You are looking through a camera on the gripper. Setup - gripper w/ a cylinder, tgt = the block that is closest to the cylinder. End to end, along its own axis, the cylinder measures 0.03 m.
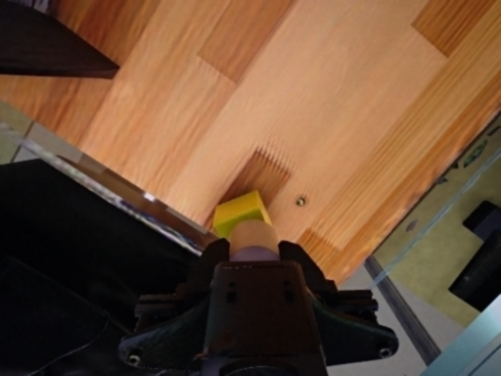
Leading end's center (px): (253, 241)
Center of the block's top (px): (244, 235)
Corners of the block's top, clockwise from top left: (212, 224), (258, 206), (276, 246), (231, 263)
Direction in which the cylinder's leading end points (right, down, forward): [-0.01, -0.35, 0.94]
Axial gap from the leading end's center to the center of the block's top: 0.0060 m
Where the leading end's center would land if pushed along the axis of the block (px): (253, 237)
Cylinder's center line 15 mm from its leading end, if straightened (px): (254, 254)
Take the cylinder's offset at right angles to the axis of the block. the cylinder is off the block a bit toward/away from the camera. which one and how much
away, 1.2 mm
